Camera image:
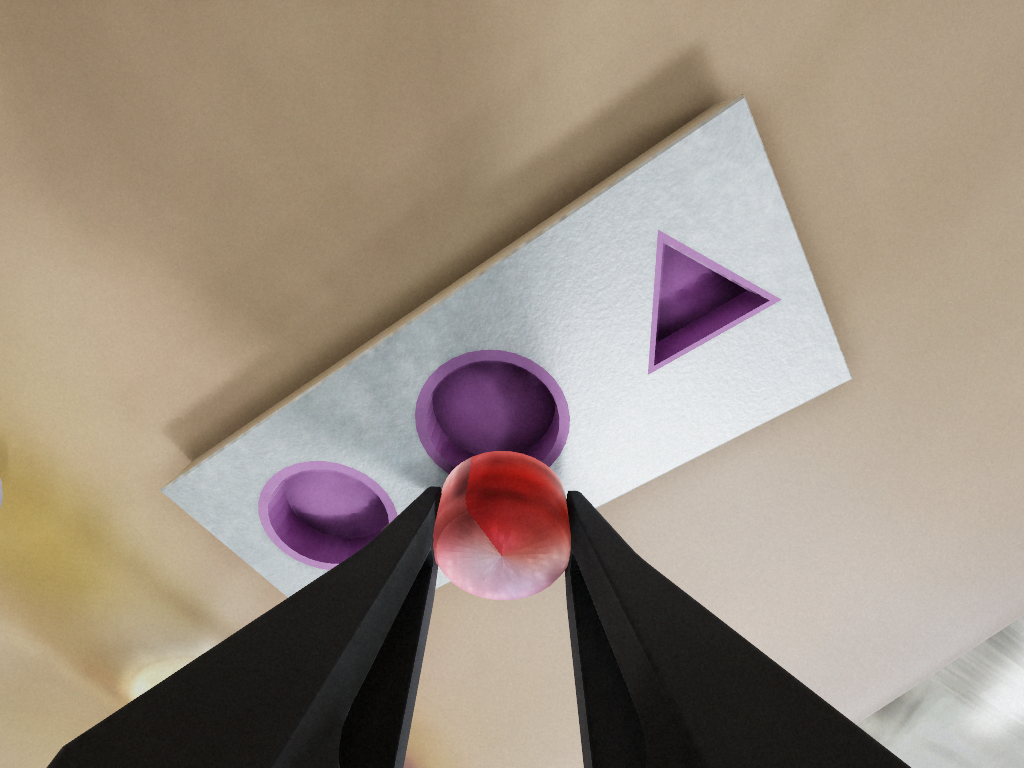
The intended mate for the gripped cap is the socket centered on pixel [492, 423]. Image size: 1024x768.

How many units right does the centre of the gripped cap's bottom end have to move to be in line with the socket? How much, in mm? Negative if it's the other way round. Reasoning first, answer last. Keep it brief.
Leading end at (503, 502), socket at (492, 423)
Gap along the axis ≈ 4.8 mm
Pushed straight in, it lands at (504, 491)
Its miss has a component of 14.0 px right
Scale that way ≈ 3.9 px/mm
Offset = 14.0 / 3.9 = 3.6 mm
Answer: -3.6

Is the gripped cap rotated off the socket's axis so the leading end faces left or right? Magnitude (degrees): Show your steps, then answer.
Leading end at (503, 502)
10 mm back along its center line: (503, 532)
If it were straight, that would be at (503, 530)
The difference has a component of 0.2 px left
At about 4.23 px/mm, that's 0.2 / 4.23 = 0.0 mm
Its rear end leans asin(0.0 / 10) = 0° that way
Answer: 0°

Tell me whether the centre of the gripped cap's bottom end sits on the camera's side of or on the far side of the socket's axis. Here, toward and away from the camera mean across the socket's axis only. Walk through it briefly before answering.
Leading end at (503, 502), socket at (492, 423)
Gap along the axis ≈ 4.8 mm
Pushed straight in, it lands at (504, 491)
Its miss has a component of 67.4 px away from the camera
Scale that way ≈ 3.3 px/mm
Offset = 67.4 / 3.3 = 20.4 mm
Answer: Far side

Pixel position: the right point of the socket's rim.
(560, 425)

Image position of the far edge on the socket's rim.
(491, 479)

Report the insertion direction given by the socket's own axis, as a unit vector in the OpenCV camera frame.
[0.00, -0.41, 0.91]

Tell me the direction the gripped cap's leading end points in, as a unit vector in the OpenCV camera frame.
[0.00, -0.46, 0.89]

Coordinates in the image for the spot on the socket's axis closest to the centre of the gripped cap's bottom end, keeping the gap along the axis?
(492, 433)
